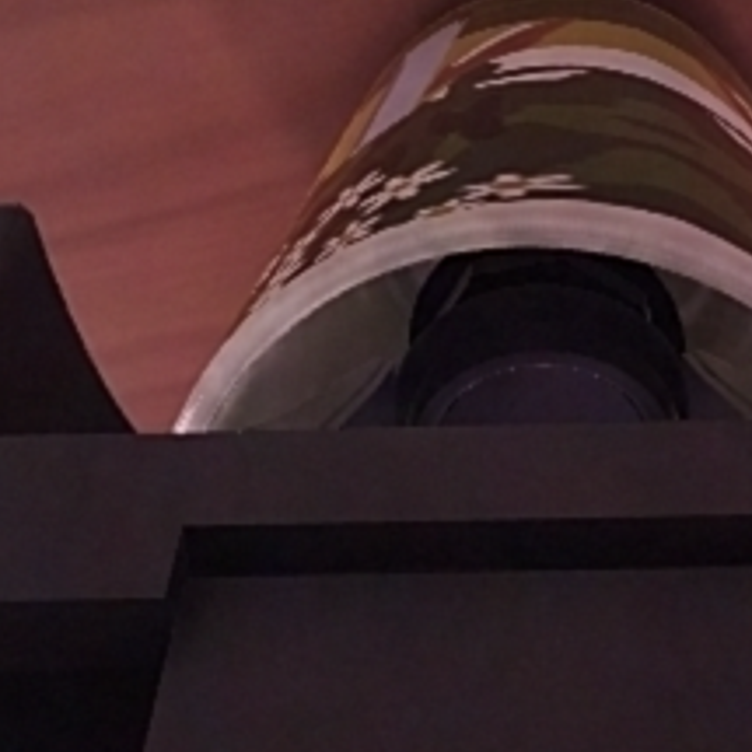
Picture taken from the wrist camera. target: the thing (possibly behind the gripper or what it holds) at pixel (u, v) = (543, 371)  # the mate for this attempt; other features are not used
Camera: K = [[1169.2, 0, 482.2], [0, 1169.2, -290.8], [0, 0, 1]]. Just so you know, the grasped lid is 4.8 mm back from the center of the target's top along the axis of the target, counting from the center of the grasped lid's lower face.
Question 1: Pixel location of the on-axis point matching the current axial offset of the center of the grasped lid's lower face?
(542,398)
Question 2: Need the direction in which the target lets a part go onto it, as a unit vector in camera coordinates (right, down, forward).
[0.09, -0.12, 0.99]
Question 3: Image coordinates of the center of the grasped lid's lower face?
(540,406)
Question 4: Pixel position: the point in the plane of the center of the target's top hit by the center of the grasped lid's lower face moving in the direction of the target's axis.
(542,379)
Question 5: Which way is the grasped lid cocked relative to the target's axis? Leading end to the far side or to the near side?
Near side
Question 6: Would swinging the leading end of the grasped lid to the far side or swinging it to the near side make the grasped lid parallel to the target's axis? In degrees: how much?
9° to the far side
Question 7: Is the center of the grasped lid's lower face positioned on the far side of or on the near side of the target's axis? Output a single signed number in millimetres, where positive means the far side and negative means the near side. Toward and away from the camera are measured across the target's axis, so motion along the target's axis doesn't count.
1
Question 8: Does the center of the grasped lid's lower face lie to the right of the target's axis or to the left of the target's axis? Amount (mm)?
0 mm
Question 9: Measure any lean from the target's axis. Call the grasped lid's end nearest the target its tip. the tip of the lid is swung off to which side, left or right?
left
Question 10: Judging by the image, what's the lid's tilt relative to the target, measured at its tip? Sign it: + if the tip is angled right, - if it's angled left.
-5°
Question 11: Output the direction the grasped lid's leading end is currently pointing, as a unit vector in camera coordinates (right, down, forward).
[0.01, -0.27, 0.96]
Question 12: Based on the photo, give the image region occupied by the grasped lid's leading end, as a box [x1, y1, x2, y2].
[391, 283, 689, 520]
